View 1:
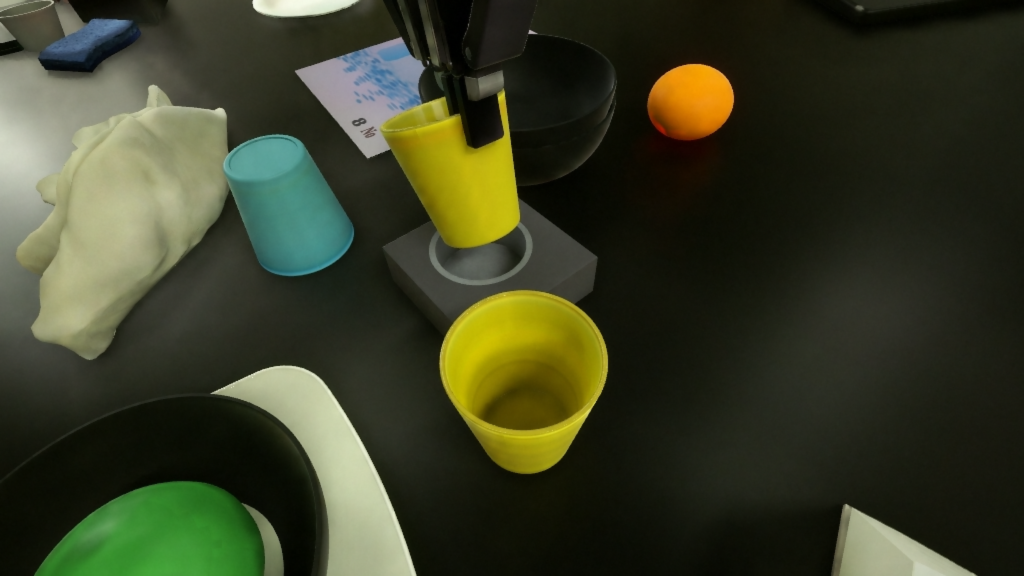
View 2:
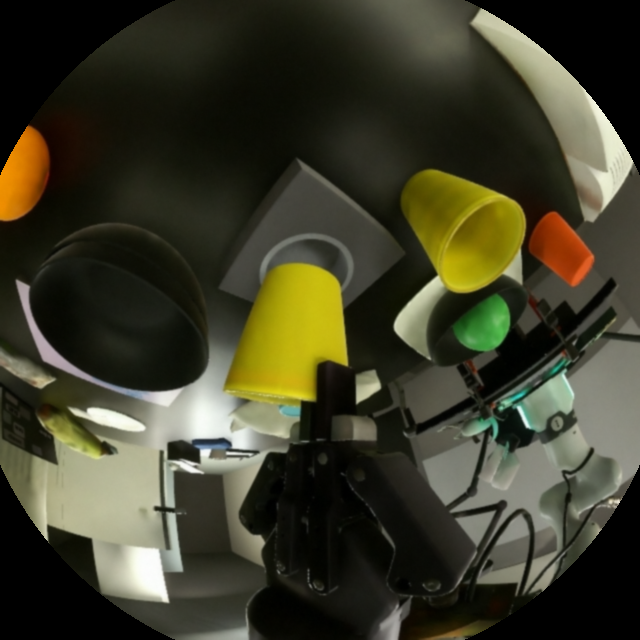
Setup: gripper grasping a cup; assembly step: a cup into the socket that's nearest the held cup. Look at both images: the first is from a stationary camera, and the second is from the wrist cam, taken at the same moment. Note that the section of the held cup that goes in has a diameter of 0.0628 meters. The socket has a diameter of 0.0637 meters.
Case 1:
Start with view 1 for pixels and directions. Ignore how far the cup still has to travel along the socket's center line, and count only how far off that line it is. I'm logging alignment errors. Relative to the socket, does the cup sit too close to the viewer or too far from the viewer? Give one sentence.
It sits too far from the viewer.
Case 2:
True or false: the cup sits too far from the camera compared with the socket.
True
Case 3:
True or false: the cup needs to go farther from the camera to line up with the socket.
False
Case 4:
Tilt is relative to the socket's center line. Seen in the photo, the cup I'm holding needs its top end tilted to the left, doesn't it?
No
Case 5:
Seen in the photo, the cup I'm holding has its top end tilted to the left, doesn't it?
Yes
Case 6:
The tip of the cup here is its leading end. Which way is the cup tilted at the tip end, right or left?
Right
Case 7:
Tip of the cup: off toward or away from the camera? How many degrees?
Toward, 20°
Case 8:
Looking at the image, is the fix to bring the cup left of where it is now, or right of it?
The fix is to bring it left.
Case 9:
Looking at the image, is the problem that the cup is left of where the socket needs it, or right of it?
It's right of it.
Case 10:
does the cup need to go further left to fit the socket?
yes
